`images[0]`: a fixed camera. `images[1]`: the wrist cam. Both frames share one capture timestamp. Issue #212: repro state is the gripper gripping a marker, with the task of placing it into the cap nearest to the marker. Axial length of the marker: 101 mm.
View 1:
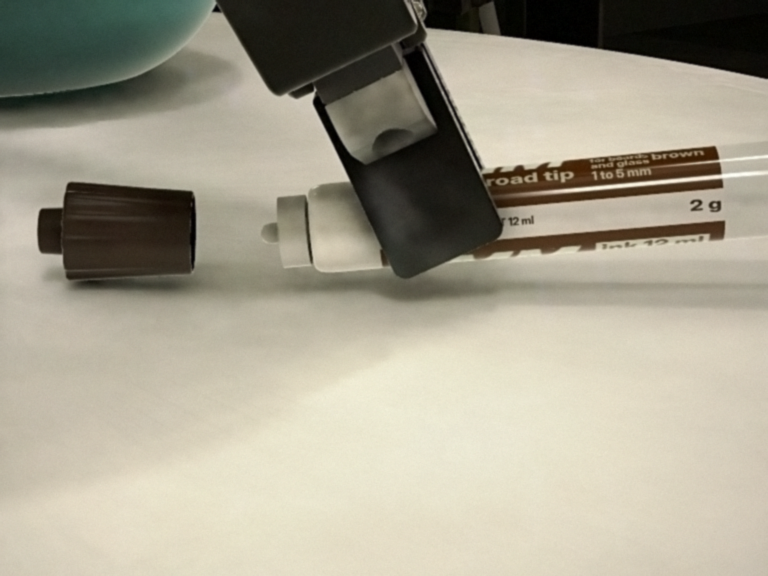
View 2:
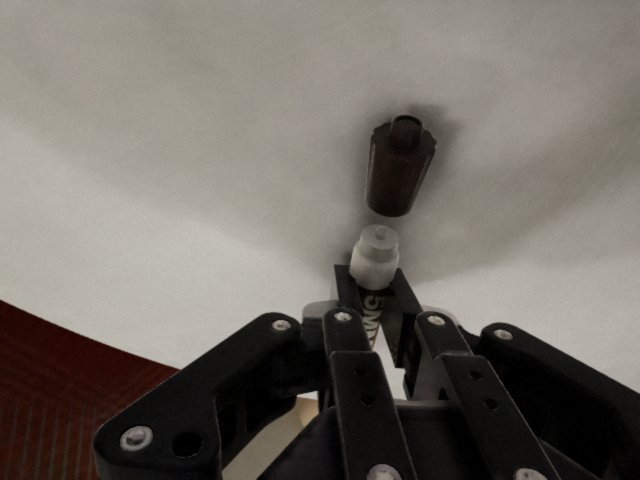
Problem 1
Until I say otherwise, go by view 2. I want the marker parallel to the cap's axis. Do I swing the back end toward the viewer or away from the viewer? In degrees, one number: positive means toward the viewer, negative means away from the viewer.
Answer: -7
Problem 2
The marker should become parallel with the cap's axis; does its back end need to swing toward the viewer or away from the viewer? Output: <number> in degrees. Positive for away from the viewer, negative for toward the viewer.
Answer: +7
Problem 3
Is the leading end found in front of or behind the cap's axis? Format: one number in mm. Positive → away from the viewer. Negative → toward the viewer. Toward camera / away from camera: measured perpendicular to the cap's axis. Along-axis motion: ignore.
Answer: 0.0
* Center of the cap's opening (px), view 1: [193, 233]
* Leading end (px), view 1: [260, 234]
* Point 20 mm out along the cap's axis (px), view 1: [299, 234]
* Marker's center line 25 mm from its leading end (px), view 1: [392, 222]
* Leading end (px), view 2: [382, 227]
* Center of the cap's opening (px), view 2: [388, 200]
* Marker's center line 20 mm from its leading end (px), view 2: [372, 268]
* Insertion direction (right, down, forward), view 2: [0.06, -0.67, -0.74]
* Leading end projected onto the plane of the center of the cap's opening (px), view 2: [388, 200]
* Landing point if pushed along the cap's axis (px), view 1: [193, 233]
